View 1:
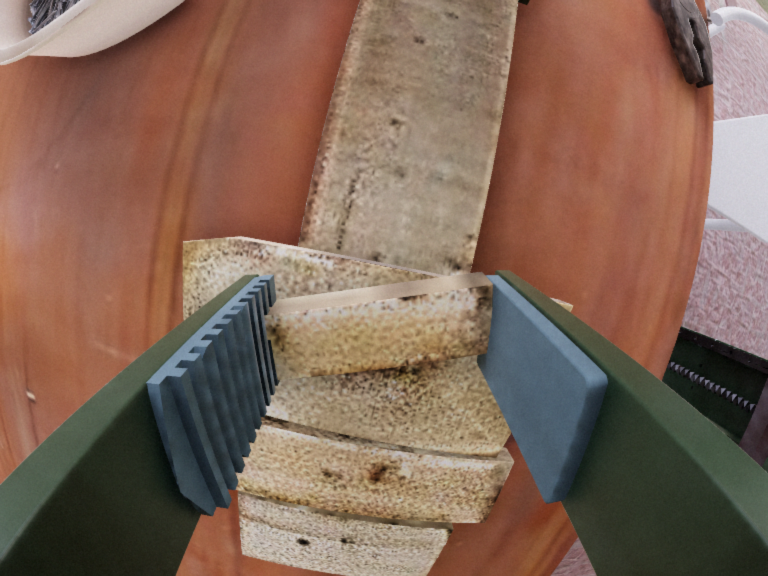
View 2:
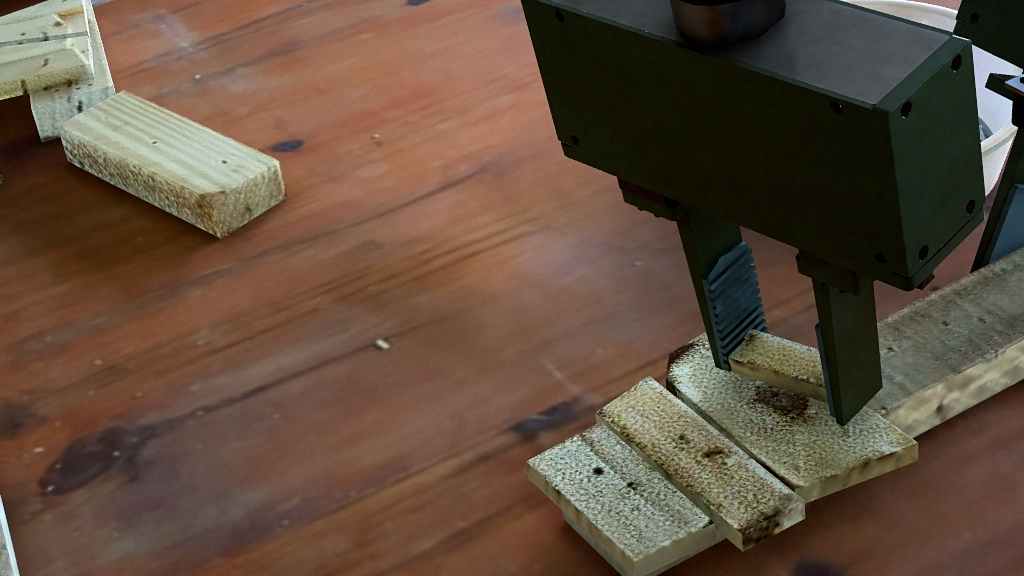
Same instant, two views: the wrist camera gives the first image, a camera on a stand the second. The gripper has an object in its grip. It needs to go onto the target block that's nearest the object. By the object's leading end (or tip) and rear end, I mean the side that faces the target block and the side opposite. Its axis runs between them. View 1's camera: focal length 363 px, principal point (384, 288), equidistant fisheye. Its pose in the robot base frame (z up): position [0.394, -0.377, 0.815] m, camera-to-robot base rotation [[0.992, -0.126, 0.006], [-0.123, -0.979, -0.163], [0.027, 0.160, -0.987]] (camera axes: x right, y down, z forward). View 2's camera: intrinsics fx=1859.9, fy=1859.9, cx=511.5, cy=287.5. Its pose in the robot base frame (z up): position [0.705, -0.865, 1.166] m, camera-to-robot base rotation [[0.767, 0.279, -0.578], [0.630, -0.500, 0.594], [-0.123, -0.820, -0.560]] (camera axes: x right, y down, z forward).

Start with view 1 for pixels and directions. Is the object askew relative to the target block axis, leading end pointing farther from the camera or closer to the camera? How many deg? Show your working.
If it were straight, the object would be seen about 14° from end-on
It's seen about 26° from end-on
Its rear end leans 26 - 14 = 12° farther from the camera, so its leading end points closer to the camera
Answer: 12 degrees closer
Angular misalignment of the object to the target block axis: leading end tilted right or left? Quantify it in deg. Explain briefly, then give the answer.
Leading end at (378, 318)
10 mm back along its center line: (378, 339)
If it were straight, that would be at (378, 330)
The difference has a component of 0.5 px right
At about 4.88 px/mm, that's 0.5 / 4.88 = 0.1 mm
Its rear end leans asin(0.1 / 10) = 1° that way, so its leading end points left
Answer: 1 degree left
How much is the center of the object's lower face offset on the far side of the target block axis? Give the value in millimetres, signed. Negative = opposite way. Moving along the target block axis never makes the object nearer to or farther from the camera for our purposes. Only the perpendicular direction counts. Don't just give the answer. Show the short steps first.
View 1: leading end at (378, 318), target block at (363, 355)
View 2: leading end at (798, 376), target block at (772, 398)
Let g be the gap along the axis, d the offset away from view 1's camera, and s the offset to the right in view 1
s ≈ 3.3 mm
In view 1 it looks -8.7 mm out along the axis: 0.34 g + 0.94 d - 0.05 s = -8.7
In view 2 it looks 7.9 mm out along the axis: 0.79 g - 0.44 d - 0.43 s = 7.9
Solving: g = 5.6 mm, d = -11.1 mm
Answer: -11.1
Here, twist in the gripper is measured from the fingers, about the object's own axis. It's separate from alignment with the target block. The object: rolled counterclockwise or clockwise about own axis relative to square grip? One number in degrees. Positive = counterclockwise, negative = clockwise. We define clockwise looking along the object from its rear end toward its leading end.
7
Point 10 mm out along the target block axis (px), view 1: (362, 370)
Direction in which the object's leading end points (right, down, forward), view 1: [-0.03, -0.35, 0.93]
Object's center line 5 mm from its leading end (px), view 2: (796, 367)
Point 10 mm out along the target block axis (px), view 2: (771, 377)
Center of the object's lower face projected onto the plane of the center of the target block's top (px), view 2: (799, 387)
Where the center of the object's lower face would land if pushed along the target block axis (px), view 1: (377, 313)
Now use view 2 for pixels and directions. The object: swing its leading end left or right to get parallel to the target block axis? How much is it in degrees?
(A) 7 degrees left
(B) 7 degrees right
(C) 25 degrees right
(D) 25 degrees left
A
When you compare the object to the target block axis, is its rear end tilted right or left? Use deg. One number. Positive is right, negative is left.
-7
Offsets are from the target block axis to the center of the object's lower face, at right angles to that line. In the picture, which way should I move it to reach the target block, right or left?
left
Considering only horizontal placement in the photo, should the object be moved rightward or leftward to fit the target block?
It should be moved leftward.
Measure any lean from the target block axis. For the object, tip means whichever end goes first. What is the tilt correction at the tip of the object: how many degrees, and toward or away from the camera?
9° toward the camera
